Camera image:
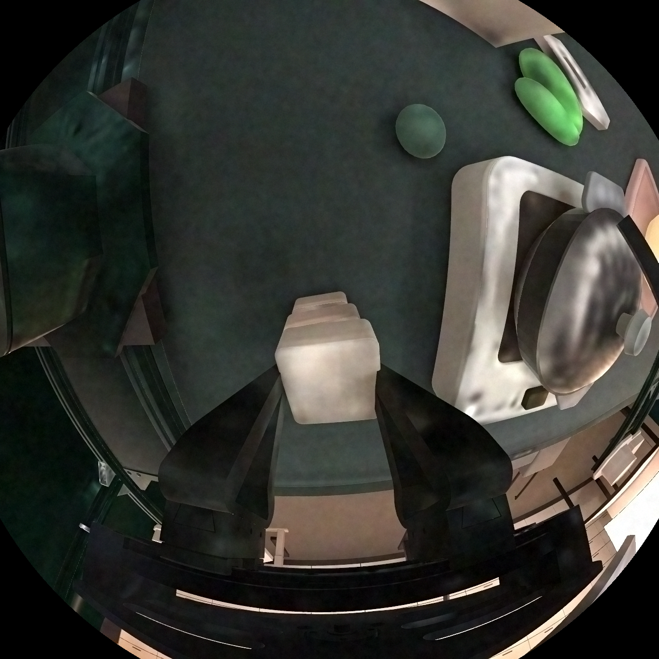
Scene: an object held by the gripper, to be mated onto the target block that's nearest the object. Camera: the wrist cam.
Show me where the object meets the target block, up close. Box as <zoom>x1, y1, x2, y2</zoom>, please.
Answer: <zoom>240, 260, 410, 430</zoom>
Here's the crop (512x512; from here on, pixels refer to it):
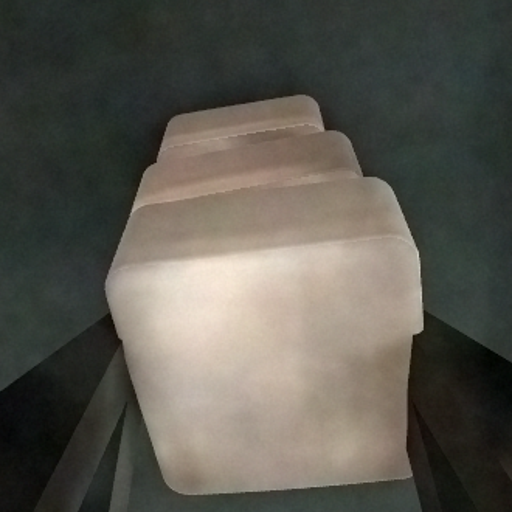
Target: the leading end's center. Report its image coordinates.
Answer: (275,307)
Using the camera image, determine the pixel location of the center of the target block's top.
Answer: (257,288)
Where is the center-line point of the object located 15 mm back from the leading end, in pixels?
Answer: (278,360)
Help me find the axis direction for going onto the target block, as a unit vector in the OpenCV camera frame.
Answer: [-0.03, -0.42, 0.91]
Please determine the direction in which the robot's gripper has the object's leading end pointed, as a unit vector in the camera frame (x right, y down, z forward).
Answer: [-0.01, -0.39, 0.92]
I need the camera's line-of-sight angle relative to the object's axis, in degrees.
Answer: 30
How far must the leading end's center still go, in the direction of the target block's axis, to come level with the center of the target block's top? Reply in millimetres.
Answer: 15.2 mm
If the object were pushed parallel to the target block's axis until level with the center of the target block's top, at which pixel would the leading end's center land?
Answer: (272,261)
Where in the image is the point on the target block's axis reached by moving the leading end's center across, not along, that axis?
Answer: (258,336)
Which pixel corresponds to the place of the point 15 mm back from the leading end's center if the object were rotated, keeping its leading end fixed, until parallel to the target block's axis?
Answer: (279,362)
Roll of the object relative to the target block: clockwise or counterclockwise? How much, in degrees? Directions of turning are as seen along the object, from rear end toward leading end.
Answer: 1° clockwise
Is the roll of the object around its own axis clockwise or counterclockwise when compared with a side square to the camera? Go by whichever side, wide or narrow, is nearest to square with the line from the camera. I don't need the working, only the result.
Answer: counterclockwise
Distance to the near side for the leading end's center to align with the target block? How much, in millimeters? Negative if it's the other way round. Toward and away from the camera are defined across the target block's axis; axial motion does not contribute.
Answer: -5.4
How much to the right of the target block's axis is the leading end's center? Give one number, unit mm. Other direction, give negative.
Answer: 2.9
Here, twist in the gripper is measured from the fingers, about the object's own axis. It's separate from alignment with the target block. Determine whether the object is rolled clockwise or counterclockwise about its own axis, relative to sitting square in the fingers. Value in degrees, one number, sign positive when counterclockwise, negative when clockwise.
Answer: 7
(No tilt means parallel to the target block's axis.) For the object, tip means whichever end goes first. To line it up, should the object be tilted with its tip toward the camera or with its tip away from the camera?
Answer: Tilt it 2° with its tip toward the camera.
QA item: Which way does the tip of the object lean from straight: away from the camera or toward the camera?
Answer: The tip leans 2° away from the camera.
